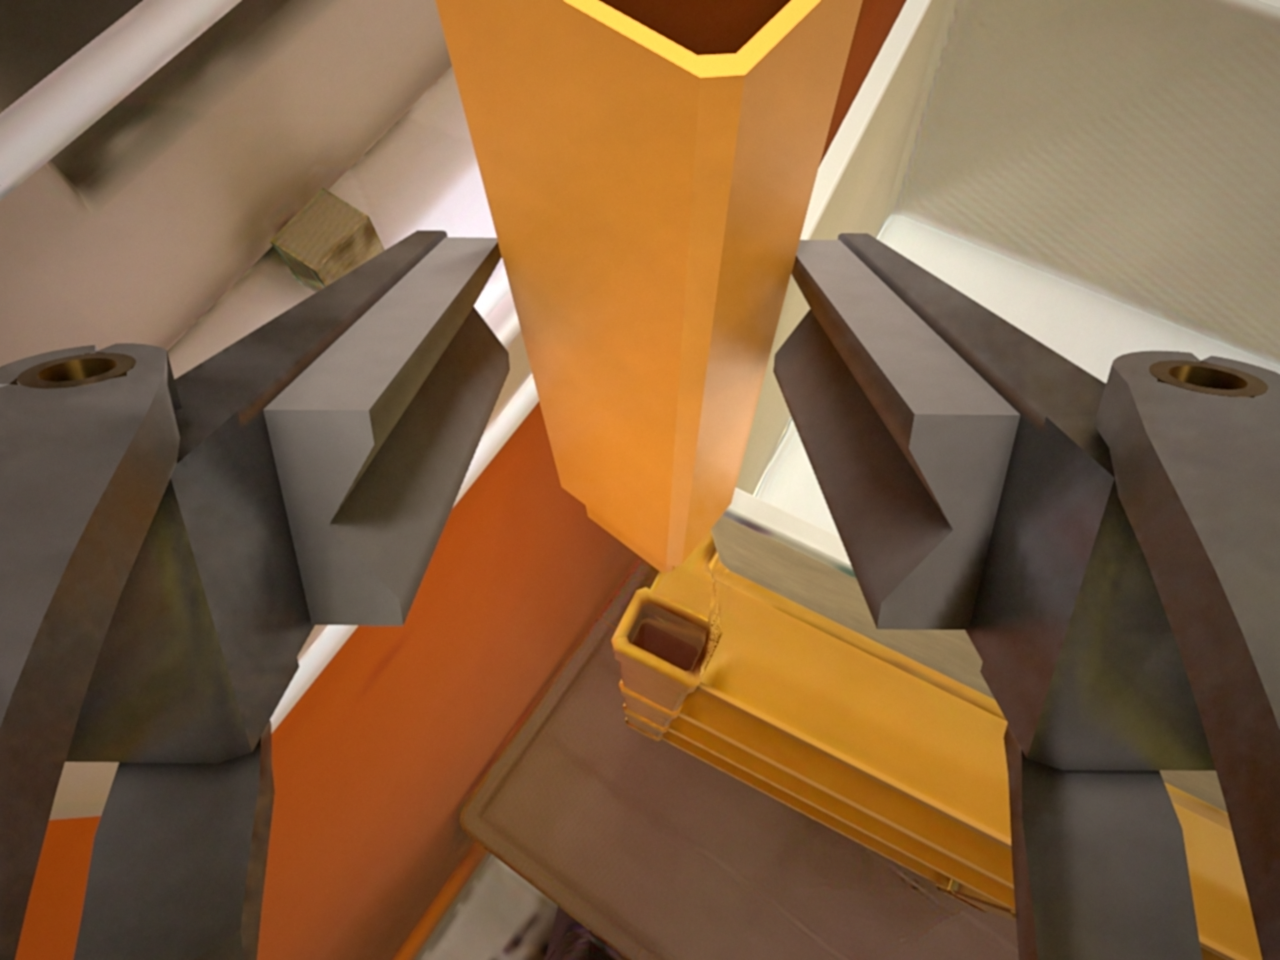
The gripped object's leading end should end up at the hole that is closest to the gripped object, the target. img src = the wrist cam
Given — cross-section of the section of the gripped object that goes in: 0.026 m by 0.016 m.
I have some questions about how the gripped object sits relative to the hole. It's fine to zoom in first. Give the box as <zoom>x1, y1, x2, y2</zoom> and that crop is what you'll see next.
<zoom>470, 300, 960, 790</zoom>
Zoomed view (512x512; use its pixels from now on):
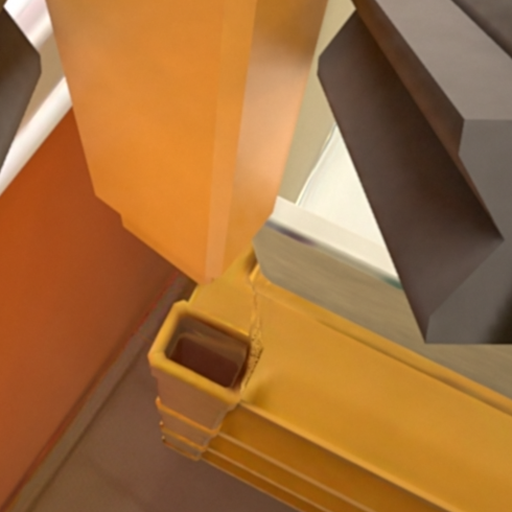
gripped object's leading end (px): [183, 228]
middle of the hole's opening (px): [206, 351]
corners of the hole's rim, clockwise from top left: [182, 313], [250, 347], [230, 391], [161, 356]
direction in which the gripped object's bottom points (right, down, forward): [0.01, 0.39, 0.92]
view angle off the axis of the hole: 9 degrees
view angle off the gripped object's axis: 20 degrees
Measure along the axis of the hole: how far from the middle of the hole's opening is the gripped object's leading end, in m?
Unclear from nearly end-on: probably 0.1110 to 0.1430 m. A look from the side would settle it.
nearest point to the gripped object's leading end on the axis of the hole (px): [228, 268]
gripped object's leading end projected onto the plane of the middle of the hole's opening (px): [177, 325]
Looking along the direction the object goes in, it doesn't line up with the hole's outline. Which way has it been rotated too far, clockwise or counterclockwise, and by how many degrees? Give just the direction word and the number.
clockwise 12
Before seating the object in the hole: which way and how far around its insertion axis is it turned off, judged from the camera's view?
clockwise 12°
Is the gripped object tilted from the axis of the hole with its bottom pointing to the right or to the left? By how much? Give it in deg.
1 degree right
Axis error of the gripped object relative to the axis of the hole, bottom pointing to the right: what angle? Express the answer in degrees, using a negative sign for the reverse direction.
1
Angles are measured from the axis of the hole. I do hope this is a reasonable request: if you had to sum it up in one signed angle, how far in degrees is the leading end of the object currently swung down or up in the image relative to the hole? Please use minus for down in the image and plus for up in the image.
-3°
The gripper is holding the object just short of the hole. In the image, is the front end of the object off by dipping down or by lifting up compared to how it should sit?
down
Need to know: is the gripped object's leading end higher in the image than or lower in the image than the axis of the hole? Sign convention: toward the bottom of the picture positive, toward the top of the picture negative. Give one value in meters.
-0.0094
